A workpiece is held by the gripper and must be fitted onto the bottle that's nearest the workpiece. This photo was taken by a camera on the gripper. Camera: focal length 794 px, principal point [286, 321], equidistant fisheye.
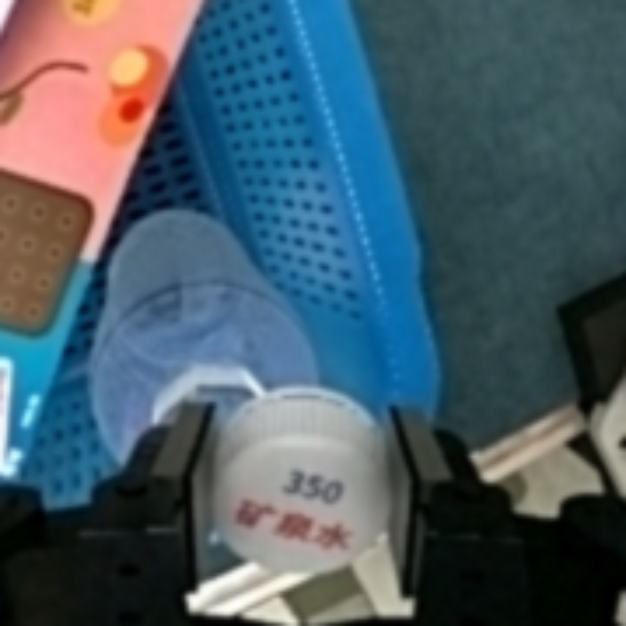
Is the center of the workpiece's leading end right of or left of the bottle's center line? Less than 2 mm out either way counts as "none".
right
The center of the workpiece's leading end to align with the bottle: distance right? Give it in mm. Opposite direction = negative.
-14
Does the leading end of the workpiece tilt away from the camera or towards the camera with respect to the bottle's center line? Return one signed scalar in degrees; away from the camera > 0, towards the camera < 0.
-8
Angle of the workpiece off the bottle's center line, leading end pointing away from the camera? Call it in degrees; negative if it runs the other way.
-8
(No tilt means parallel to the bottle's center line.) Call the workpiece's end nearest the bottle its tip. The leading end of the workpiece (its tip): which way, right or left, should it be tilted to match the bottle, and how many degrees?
Left, 14°
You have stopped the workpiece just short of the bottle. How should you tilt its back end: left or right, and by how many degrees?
Right, 14°
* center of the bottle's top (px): [219, 444]
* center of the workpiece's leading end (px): [301, 458]
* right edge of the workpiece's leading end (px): [383, 439]
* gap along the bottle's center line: 11 mm
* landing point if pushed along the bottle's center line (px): [290, 435]
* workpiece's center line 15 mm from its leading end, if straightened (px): [317, 492]
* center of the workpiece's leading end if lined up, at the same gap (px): [225, 467]
